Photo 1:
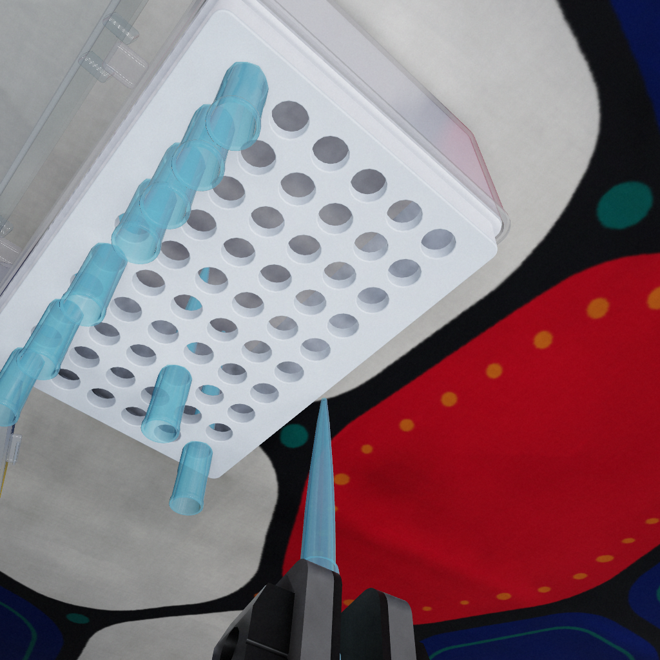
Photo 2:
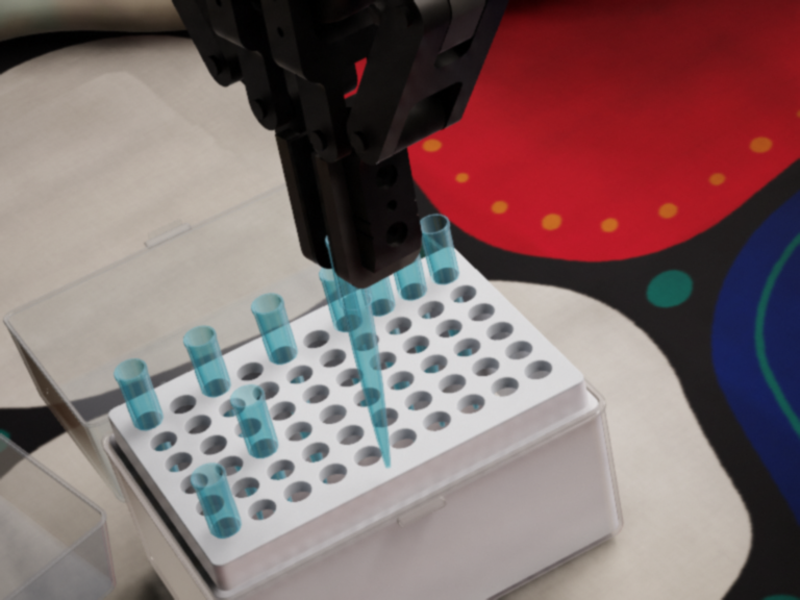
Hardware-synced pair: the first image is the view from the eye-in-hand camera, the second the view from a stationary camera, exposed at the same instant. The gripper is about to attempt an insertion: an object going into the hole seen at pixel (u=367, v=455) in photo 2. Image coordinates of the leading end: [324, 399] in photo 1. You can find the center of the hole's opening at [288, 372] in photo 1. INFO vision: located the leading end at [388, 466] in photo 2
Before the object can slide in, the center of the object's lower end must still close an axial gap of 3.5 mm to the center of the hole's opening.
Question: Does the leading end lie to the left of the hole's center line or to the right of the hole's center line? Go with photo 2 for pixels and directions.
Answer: right
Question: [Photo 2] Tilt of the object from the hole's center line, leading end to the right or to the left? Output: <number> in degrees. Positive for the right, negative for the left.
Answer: -3
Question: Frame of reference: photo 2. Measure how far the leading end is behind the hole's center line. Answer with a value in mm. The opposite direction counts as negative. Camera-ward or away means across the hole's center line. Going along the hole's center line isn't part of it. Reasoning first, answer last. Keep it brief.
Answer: Photo 2: leading end at [388, 466], hole at [367, 455]
Photo 1: leading end at [324, 399], hole at [288, 372]
Let g be the gap along the axis, d the offset away from photo 2's camera, and s the offset to the right in photo 2
s ≈ 4.5 mm
In photo 2 it looks -4.2 mm out along the axis: 0.75 g + 0.66 d = -4.2
In photo 1 it looks 6.2 mm out along the axis: 0.69 g - 0.57 d - 0.45 s = 6.2
Solving: g = 3.4 mm, d = -10.3 mm
Answer: -10.3
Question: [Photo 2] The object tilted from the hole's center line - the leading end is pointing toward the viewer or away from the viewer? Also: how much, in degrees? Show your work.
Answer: Leading end at [388, 466]
50 mm back along its center line: [357, 307]
If it were straight, that would be at [348, 320]
The difference has a component of 10.5 px away from the viewer
At about 2.49 px/mm, that's 10.5 / 2.49 = 4.2 mm
Its rear end leans asin(4.2 / 50) = 5° that way, so its leading end points toward the viewer
Answer: toward, 5 degrees
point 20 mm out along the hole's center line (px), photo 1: [282, 430]
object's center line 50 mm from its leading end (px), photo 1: [317, 561]
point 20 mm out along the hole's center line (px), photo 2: [351, 399]
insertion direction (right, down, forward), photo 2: [0.19, 0.77, 0.61]
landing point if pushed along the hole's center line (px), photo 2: [390, 476]
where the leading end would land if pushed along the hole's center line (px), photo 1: [324, 390]
